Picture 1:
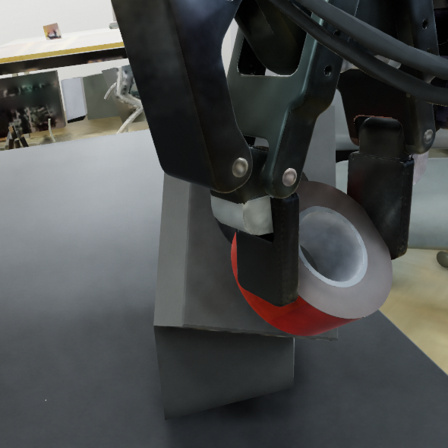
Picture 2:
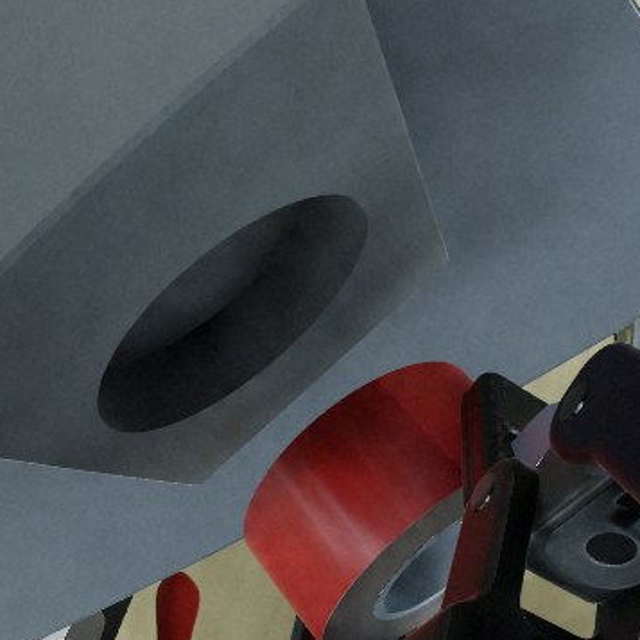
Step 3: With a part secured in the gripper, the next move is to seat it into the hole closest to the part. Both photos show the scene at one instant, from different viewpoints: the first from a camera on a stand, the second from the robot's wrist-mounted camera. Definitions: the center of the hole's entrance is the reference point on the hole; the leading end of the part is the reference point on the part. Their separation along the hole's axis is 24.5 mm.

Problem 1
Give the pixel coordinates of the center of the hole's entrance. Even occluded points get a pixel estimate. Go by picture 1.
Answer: (265,202)
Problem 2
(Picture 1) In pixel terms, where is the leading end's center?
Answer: (290,269)
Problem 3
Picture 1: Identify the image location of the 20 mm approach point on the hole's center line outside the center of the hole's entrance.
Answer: (291,192)
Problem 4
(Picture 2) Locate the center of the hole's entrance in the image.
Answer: (239,321)
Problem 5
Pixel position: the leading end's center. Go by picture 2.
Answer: (361,466)
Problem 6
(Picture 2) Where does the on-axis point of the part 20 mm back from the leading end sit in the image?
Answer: (428,544)
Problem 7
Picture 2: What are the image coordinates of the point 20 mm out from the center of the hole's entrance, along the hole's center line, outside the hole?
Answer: (319,416)
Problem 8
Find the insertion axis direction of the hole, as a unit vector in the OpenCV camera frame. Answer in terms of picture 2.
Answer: [-0.66, -0.70, 0.29]
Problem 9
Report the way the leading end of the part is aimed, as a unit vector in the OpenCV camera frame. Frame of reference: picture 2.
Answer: [-0.60, -0.59, 0.53]
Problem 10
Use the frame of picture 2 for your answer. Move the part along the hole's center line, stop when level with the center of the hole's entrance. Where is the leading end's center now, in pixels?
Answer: (278,370)
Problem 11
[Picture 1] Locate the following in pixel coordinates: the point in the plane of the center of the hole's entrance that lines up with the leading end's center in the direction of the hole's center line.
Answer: (256,274)
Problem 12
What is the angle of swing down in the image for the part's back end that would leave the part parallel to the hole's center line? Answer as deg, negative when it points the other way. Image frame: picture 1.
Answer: +14
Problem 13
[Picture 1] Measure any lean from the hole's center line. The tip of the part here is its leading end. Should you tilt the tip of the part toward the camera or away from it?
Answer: away
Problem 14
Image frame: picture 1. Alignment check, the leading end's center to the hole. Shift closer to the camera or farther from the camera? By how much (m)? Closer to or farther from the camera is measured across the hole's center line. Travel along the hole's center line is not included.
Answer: farther, 0.0148 m
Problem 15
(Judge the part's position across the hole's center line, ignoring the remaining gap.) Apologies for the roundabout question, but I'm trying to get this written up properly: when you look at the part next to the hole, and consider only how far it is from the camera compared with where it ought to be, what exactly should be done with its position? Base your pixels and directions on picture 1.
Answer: Move it farther from the camera
